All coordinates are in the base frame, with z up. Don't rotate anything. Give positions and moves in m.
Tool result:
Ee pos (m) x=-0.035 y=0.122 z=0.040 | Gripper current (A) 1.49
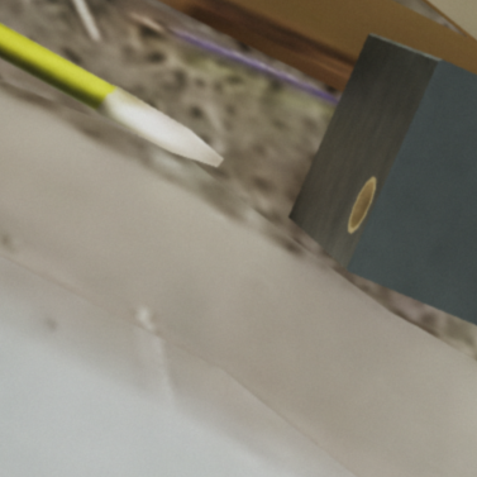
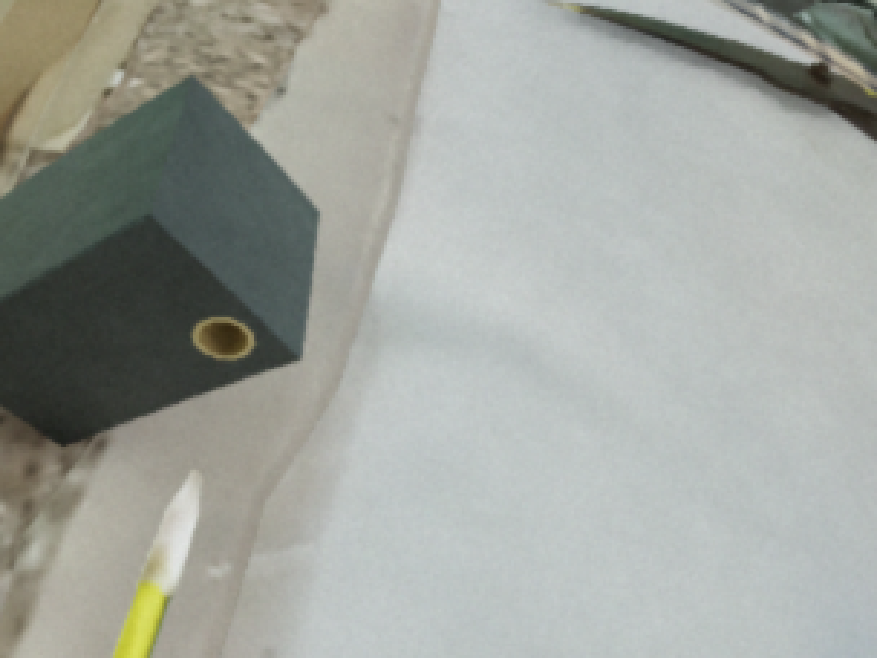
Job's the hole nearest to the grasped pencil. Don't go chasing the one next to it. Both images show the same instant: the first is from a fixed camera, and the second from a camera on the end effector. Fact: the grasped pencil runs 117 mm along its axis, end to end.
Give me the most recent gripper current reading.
1.49 A
